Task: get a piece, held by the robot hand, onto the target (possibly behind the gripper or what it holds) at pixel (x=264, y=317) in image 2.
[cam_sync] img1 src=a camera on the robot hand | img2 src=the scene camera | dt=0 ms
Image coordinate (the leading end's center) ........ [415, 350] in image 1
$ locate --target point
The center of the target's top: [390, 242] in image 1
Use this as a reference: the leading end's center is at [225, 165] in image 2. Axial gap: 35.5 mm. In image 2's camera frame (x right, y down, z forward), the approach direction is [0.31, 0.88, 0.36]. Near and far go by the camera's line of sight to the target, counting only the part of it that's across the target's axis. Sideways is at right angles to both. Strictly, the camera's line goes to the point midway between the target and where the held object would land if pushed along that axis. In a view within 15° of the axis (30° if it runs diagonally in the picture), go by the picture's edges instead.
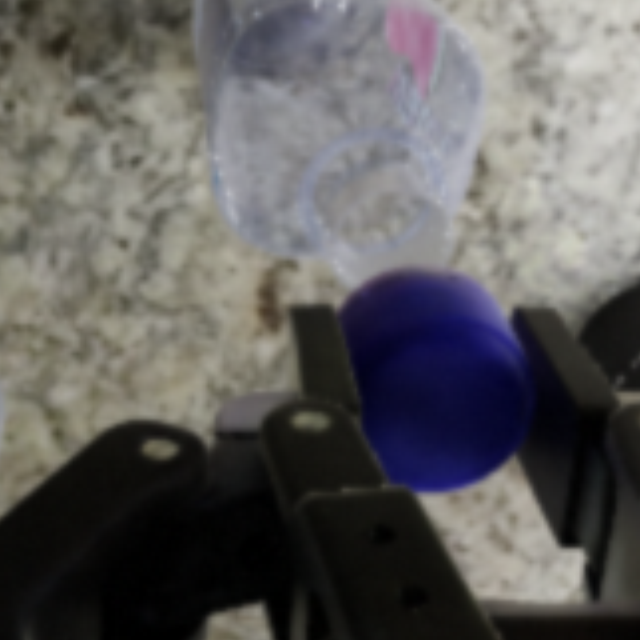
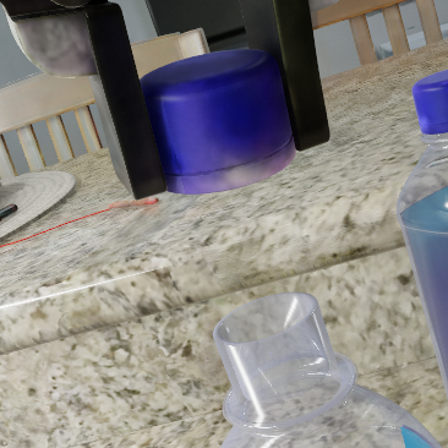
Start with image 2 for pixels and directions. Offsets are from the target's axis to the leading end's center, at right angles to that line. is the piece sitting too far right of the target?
yes
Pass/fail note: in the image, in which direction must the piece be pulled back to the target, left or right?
Left
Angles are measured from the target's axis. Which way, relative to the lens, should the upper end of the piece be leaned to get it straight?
Away from the lens
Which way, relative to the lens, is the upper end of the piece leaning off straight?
Toward the lens
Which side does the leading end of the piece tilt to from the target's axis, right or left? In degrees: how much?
6° left
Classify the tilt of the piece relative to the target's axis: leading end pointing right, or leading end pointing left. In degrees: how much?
6° left
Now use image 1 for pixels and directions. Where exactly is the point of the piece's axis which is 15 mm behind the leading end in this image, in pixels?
[430, 393]
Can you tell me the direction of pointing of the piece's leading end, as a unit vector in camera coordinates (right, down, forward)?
[-0.01, -0.41, 0.91]
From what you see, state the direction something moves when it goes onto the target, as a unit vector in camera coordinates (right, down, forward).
[-0.09, -0.53, 0.84]
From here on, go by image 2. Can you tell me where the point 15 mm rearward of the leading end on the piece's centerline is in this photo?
[210, 97]
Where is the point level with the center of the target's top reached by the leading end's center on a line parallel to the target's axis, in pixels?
[275, 310]
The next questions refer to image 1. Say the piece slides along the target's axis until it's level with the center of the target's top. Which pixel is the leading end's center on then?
[374, 248]
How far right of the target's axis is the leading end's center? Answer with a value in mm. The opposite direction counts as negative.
-3.3
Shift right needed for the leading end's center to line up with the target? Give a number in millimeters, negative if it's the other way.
3.3
